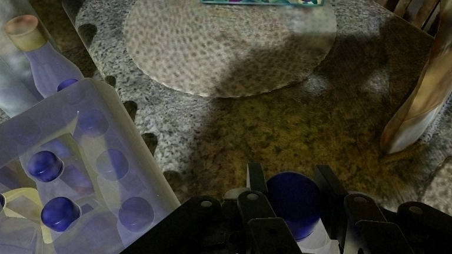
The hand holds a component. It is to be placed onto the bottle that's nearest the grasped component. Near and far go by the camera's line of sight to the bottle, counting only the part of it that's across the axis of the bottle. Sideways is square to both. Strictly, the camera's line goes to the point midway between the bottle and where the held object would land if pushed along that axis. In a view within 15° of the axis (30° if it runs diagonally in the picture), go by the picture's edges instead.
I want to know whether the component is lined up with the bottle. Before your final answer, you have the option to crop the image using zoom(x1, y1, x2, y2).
zoom(210, 104, 360, 254)
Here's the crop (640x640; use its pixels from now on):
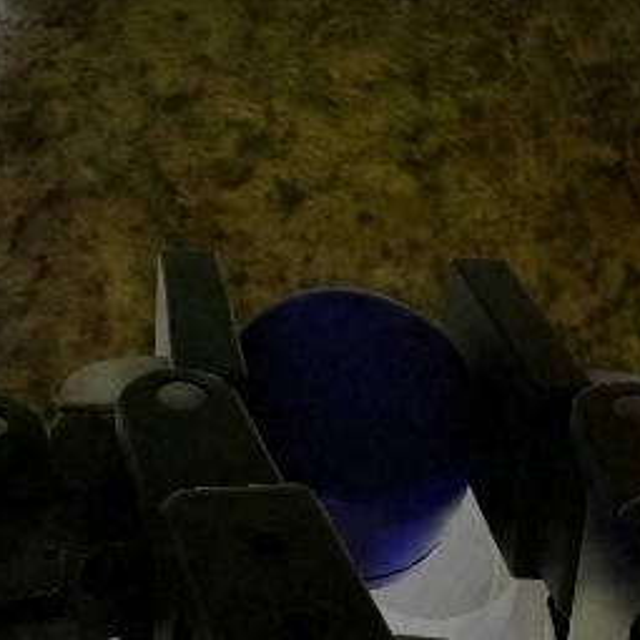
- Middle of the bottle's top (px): (420, 509)
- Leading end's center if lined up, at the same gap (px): (428, 496)
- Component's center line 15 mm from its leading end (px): (347, 410)
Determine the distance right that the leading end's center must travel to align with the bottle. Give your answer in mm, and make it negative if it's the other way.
12
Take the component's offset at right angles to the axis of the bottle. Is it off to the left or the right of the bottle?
left
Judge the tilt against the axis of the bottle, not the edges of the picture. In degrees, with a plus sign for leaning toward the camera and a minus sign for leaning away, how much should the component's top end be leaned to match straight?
+7°
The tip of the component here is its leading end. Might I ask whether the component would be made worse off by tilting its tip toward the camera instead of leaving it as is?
Yes
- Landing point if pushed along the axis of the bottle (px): (324, 482)
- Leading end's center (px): (329, 469)
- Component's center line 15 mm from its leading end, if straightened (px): (345, 425)
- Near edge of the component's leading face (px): (275, 575)
